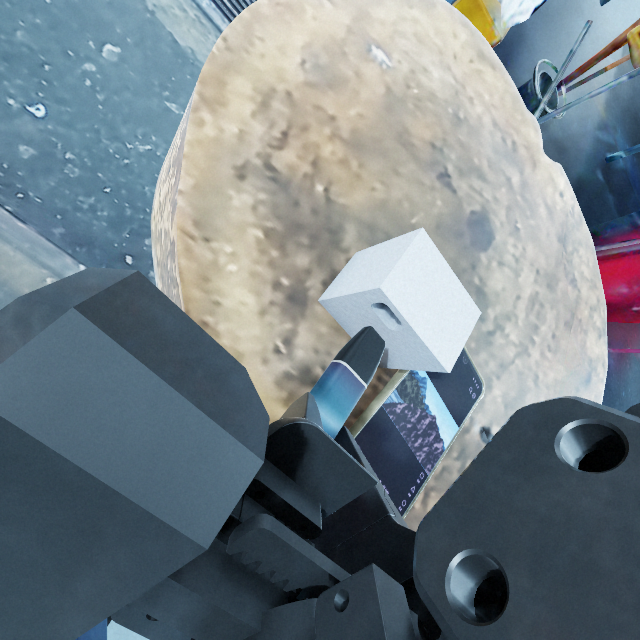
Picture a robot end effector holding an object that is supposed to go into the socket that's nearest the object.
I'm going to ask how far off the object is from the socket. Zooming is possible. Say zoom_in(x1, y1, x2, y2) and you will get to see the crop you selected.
zoom_in(280, 260, 440, 420)
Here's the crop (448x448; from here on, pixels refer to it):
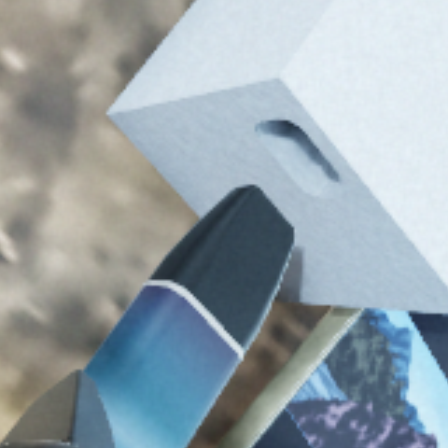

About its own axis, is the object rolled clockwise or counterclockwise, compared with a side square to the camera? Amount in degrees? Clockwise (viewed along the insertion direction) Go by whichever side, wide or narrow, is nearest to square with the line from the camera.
31° clockwise

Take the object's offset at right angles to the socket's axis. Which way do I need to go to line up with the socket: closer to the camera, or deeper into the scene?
Deeper into the scene.

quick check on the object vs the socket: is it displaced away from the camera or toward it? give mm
toward the camera, 2.4 mm

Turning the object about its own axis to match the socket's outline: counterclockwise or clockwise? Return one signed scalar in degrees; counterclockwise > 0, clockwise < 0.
-1
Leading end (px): (269, 208)
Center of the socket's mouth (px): (301, 159)
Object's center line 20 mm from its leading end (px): (214, 290)
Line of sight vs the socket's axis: 59°
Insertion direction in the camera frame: [0.56, -0.72, 0.41]
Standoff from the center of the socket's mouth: 14.2 mm
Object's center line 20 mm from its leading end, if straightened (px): (214, 290)
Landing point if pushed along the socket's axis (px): (305, 154)
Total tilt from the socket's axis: 1°
